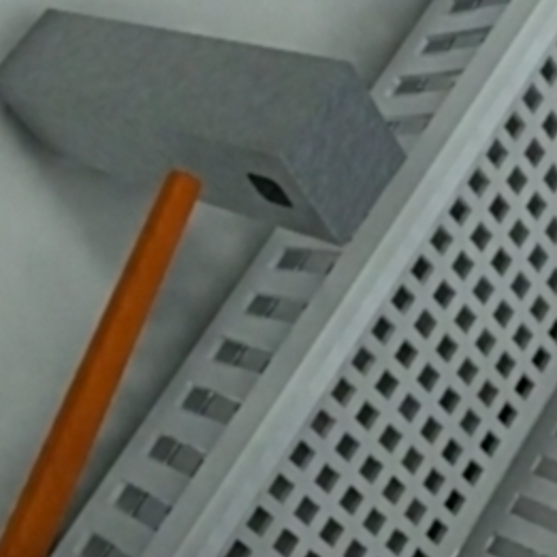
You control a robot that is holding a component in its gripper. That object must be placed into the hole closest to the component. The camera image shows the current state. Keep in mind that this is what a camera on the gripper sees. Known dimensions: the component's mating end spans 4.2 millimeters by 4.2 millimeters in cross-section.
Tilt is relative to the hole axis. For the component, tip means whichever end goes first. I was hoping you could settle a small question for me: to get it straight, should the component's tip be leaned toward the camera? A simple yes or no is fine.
No

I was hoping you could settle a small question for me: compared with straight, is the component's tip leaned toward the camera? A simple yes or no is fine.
Yes

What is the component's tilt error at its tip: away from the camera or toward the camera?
The tip is off by 8° toward the camera.

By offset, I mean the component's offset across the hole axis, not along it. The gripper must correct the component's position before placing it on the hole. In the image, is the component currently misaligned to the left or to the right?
To the left

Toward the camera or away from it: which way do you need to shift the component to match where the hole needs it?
Away

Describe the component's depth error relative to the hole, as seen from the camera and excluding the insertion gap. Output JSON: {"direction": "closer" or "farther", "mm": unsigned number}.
{"direction": "closer", "mm": 3}

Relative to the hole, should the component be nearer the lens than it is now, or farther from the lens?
Farther

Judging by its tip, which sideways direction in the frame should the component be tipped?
Right
